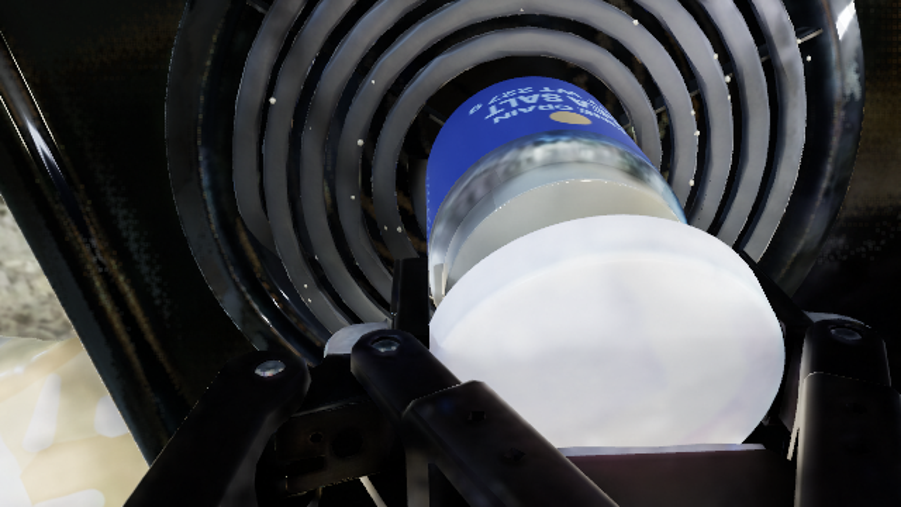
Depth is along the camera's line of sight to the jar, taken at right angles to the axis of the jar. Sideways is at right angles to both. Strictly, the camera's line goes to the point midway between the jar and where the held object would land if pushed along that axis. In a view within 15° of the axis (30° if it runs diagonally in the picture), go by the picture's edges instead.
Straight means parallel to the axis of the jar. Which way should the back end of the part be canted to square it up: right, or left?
It should be canted right.

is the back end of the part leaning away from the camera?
yes

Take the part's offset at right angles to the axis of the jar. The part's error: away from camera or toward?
Toward the camera.
